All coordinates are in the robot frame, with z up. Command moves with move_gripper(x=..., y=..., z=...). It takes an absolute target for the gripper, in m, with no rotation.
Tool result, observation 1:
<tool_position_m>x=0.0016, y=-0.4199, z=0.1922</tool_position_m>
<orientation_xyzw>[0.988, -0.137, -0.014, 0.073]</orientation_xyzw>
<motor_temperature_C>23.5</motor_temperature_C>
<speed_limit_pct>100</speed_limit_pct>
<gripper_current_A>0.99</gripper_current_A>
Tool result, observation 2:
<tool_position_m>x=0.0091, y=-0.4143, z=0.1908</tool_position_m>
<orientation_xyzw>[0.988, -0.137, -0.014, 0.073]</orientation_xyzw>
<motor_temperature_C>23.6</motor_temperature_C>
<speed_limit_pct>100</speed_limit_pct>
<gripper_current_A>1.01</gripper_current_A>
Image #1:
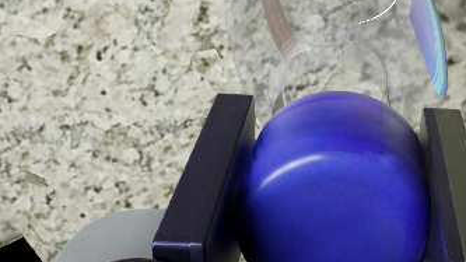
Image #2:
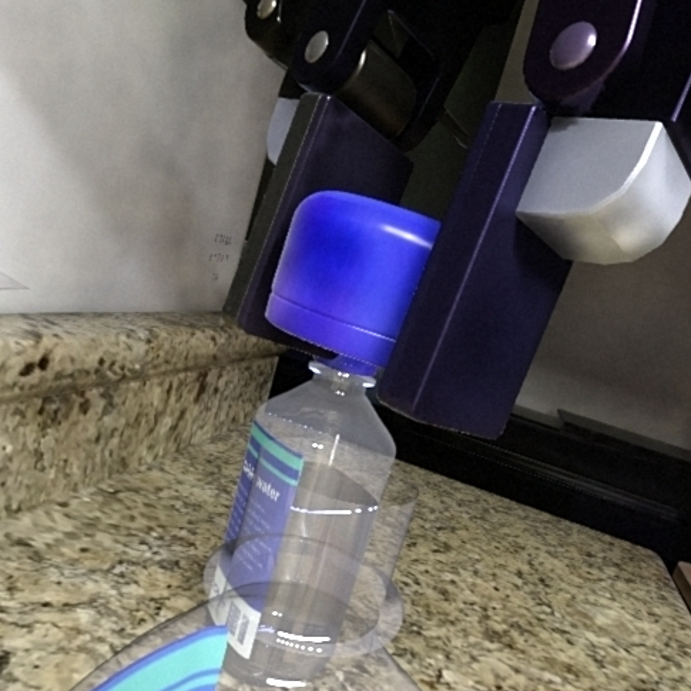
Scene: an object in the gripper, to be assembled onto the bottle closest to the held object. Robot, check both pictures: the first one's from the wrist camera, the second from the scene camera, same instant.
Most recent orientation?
[0.988, -0.137, -0.014, 0.073]
